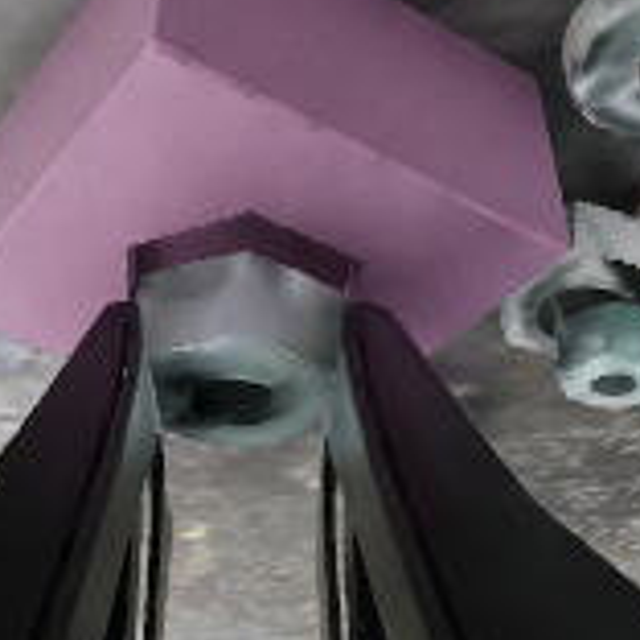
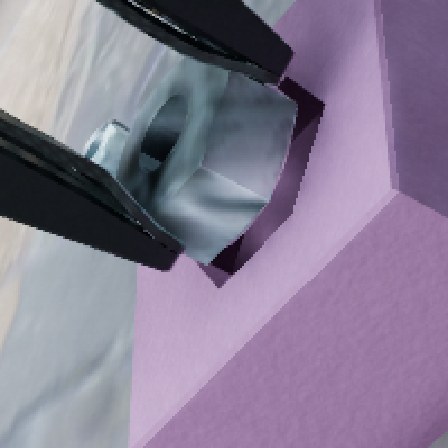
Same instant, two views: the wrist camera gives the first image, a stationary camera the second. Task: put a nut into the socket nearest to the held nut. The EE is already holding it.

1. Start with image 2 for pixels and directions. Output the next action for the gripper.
It's lined up and straight, so guide it straight in.
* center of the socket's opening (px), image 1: (241, 296)
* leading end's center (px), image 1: (240, 312)
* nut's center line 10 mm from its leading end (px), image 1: (233, 403)
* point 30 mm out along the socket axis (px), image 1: (223, 591)
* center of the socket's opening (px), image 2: (253, 179)
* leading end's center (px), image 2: (242, 173)
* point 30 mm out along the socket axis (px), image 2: (10, 49)
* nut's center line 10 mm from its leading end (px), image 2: (163, 132)
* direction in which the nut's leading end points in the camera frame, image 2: [0.81, 0.44, 0.38]
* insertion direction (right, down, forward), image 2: [0.82, 0.45, 0.36]
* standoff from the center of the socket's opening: 2 mm
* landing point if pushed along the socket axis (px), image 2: (254, 180)
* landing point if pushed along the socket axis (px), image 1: (241, 298)
